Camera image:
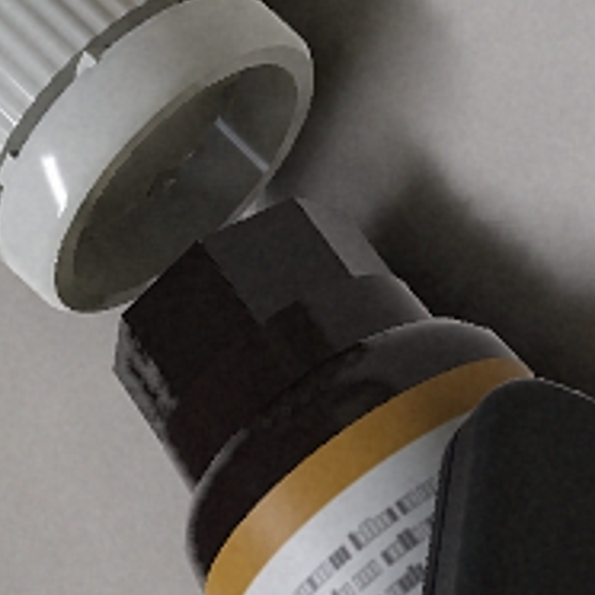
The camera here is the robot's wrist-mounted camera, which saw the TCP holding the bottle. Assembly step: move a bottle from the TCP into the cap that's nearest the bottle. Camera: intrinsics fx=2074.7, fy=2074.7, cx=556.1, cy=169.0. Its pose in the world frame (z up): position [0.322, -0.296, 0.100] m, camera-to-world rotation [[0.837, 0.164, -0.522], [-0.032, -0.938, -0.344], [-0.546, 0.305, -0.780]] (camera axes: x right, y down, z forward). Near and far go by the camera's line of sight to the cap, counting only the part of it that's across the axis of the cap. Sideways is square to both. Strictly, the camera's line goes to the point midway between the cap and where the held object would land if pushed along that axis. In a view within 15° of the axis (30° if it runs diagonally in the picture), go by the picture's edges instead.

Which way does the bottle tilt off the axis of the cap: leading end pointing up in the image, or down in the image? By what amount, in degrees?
Up, 10°
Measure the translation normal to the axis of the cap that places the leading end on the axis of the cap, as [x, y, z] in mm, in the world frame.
[3.7, 6.0, 2.7]
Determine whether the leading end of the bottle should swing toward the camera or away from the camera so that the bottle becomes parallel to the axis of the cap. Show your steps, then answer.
If it were straight, the bottle would be seen about 70° from end-on
It's seen about 66° from end-on
Its rear end leans 70 - 66 = 4° toward the camera, so its leading end points away from the camera
So: Toward
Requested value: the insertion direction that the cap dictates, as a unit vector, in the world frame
[-0.85, 0.53, 0.00]
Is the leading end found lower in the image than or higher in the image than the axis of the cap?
Lower
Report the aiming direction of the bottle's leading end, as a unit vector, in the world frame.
[-0.80, 0.57, -0.18]
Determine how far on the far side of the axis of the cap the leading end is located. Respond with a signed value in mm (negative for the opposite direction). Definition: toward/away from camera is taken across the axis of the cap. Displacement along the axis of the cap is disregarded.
6.9
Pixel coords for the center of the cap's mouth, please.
(188, 181)
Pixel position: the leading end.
(229, 289)
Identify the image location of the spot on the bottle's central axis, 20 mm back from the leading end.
(405, 531)
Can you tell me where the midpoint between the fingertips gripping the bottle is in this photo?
(542, 590)
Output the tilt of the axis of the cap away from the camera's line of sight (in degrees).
68°
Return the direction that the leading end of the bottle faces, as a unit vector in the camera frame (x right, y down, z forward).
[-0.59, -0.72, 0.36]
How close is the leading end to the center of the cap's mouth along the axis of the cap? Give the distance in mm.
4.4 mm
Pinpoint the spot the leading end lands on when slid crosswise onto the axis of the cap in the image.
(237, 226)
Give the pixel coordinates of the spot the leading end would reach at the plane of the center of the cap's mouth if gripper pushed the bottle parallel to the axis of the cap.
(183, 245)
